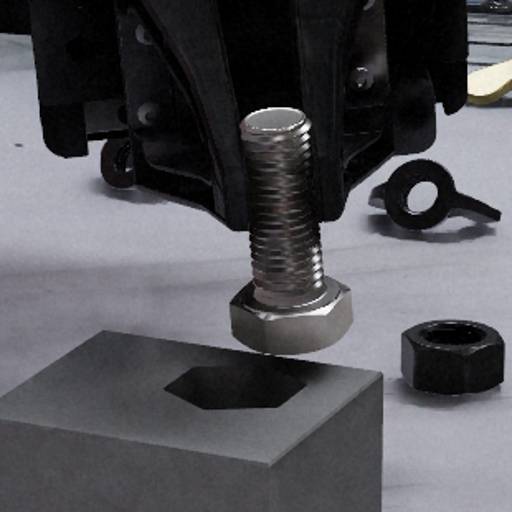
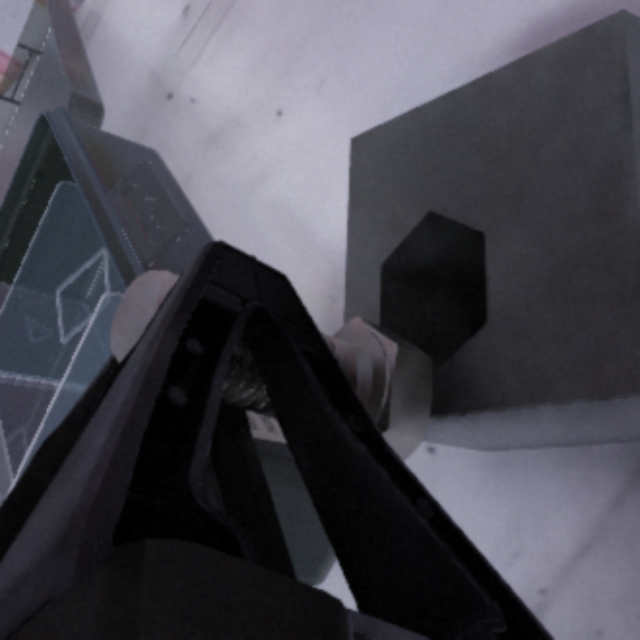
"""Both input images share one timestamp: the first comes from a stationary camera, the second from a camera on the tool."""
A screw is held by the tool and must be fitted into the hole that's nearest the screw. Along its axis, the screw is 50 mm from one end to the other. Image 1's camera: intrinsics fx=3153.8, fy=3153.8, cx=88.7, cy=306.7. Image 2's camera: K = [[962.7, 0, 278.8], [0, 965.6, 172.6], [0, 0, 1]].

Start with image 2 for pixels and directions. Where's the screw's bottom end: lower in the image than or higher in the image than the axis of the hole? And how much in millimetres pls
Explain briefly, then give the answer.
Leading end at (384, 406), hole at (429, 291)
Gap along the axis ≈ 6.1 mm
Pushed straight in, it lands at (411, 411)
Its miss has a component of 121.0 px toward the bottom of the picture
Scale that way ≈ 5.75 px/mm
Offset = 121.0 / 5.75 = 21.0 mm
Answer: 21.0 mm lower
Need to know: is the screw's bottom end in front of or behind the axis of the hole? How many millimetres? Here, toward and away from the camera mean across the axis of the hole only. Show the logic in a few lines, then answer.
Image 2: leading end at (384, 406), hole at (429, 291)
Image 1: leading end at (293, 333), hole at (234, 387)
Let g be the gap along the axis, d the offset away from image 2's camera, and s the offset downward in image 2
s ≈ 21.1 mm
In image 2 it looks 2.6 mm out along the axis: 0.75 g + 0.66 d - 0.05 s = 2.6
In image 1 it looks 11.6 mm out along the axis: 0.94 g - 0.22 d + 0.26 s = 11.6
Solving: g = 6.2 mm, d = -1.5 mm
Answer: 1.5 mm in front
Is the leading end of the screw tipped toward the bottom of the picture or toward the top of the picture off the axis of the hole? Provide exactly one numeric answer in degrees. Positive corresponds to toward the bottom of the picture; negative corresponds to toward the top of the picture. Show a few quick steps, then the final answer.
Leading end at (384, 406)
50 mm back along its center line: (134, 315)
If it were straight, that would be at (121, 359)
The difference has a component of 45.5 px toward the top of the picture
At about 7.05 px/mm, that's 45.5 / 7.05 = 6.5 mm
Its rear end leans asin(6.5 / 50) = 7° that way, so its leading end points toward the bottom of the picture
Answer: 7
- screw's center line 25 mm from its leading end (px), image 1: (284, 228)
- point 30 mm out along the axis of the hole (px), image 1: (234, 252)
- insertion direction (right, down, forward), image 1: [0.02, 0.95, 0.32]
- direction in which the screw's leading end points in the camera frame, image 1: [0.11, 0.91, 0.41]
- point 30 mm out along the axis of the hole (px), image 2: (294, 255)
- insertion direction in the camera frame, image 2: [0.82, 0.26, 0.52]
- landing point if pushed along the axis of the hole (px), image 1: (293, 360)
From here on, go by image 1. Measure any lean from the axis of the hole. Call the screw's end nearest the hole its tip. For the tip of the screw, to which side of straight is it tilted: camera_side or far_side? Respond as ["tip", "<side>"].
["tip", "far_side"]
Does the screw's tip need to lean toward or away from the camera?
It needs to lean toward the camera.
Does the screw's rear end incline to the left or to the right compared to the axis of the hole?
left
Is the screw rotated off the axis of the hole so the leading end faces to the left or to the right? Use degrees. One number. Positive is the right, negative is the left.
5
